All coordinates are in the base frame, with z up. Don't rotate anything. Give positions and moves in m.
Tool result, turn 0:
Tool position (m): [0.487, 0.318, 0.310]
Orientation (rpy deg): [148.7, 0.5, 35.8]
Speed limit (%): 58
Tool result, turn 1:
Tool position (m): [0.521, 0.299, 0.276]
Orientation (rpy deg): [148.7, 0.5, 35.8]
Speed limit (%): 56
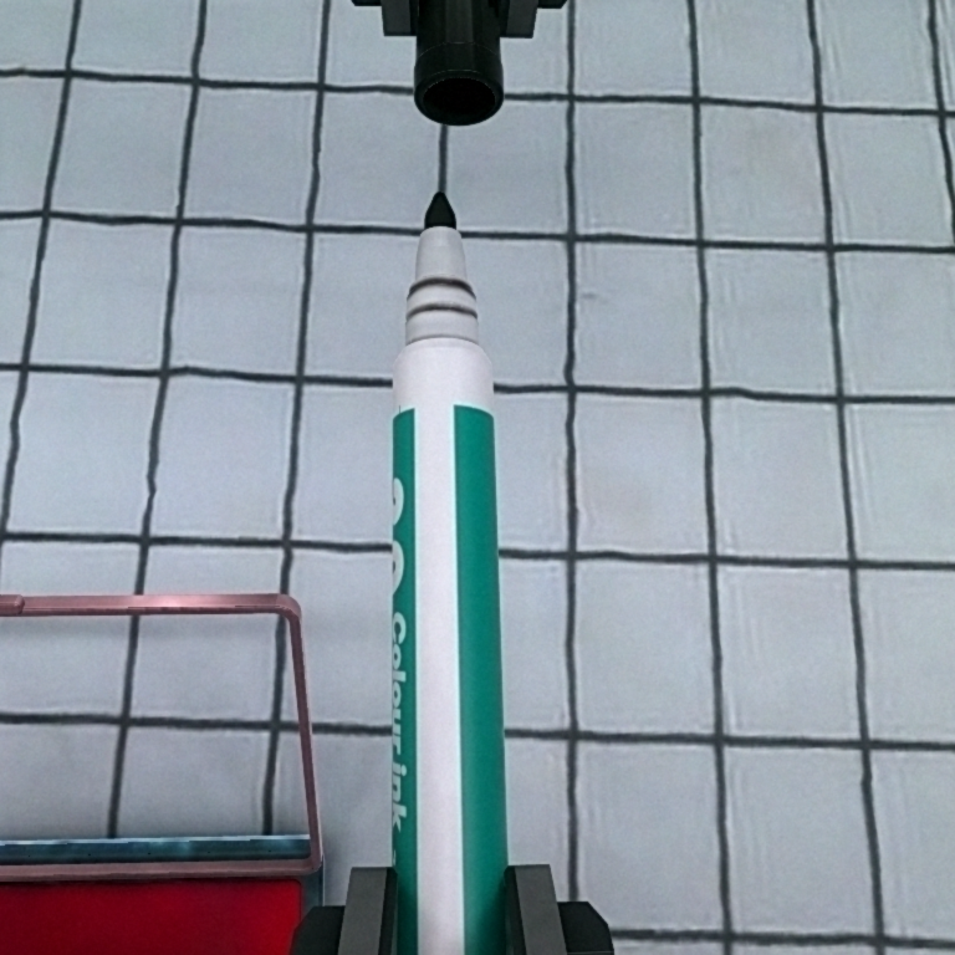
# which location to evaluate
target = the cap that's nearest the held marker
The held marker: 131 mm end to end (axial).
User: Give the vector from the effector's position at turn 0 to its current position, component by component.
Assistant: [0.034, -0.019, -0.034]

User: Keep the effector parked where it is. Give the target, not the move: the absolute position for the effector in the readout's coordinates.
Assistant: [0.521, 0.299, 0.276]

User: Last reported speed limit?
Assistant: 56%
